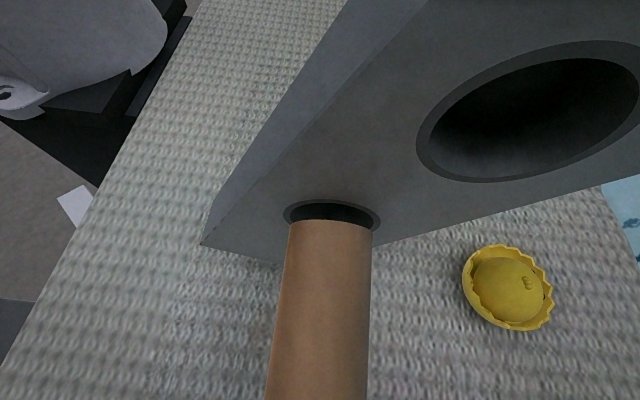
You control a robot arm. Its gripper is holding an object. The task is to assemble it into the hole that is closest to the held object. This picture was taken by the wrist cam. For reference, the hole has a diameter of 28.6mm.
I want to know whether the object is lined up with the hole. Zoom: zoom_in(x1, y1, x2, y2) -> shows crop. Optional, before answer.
zoom_in(230, 140, 470, 380)
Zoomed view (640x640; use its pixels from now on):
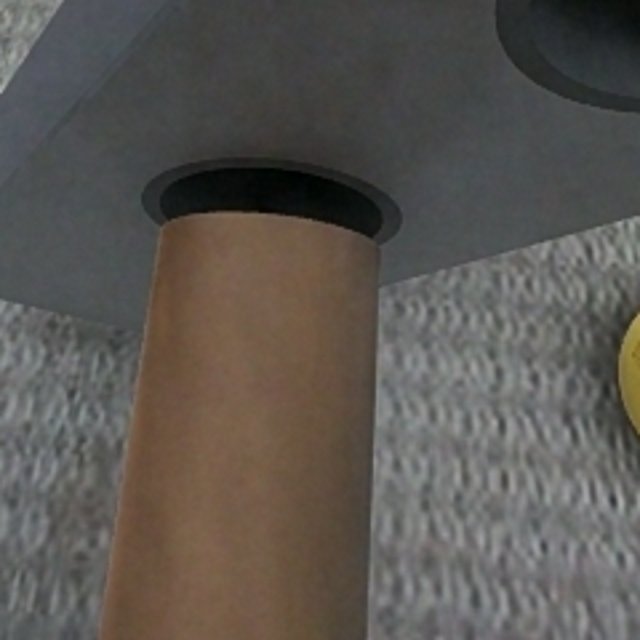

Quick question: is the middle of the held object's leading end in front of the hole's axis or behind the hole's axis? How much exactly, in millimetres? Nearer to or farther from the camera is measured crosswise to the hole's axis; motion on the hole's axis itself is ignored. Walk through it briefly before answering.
Leading end at [269, 243], hole at [269, 217]
Gap along the axis ≈ 3.6 mm
Pushed straight in, it lands at [271, 217]
Its miss has a component of 0.3 px toward the viewer
Scale that way ≈ 2.95 px/mm
Offset = 0.3 / 2.95 = 0.1 mm
=> in front, 0.1 mm

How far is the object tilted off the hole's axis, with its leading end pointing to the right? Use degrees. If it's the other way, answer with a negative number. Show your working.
Leading end at [269, 243]
30 mm back along its center line: [244, 504]
If it were straight, that would be at [245, 506]
The difference has a component of 1.1 px to the left
At about 9.14 px/mm, that's 1.1 / 9.14 = 0.1 mm
Its tail end leans asin(0.1 / 30) = 0° that way
=> 0

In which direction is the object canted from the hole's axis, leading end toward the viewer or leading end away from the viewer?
toward

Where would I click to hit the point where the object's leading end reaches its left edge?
[160, 232]

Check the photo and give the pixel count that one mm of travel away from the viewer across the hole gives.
2.9

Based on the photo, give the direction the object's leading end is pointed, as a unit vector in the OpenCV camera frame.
[0.10, -0.93, 0.34]

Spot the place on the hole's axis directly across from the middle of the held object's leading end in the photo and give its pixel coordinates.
[267, 243]
